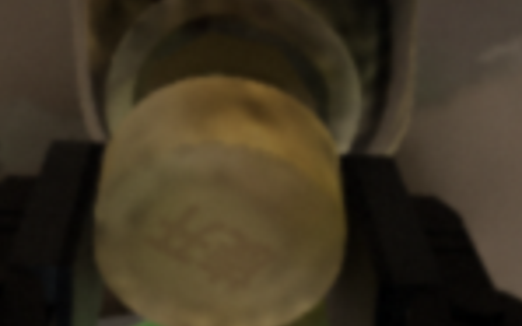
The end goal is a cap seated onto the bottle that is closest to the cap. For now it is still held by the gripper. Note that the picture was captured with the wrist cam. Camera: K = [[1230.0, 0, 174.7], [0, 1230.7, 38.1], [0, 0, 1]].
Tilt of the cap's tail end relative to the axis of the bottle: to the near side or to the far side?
Far side
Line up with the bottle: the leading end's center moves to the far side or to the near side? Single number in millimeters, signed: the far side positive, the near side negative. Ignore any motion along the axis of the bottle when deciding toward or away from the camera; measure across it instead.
-0.3
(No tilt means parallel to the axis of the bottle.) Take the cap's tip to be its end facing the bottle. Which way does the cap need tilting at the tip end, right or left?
Right
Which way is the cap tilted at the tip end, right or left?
Left
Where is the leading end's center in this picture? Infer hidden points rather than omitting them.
(220, 174)
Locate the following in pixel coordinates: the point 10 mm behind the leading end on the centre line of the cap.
(222, 222)
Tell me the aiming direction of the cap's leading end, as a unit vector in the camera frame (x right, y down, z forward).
[0.01, -0.47, 0.88]
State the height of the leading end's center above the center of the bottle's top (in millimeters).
6.6 mm
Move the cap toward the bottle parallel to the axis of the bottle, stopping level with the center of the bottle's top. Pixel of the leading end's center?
(224, 151)
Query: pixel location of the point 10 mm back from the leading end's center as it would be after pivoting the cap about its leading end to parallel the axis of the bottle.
(215, 213)
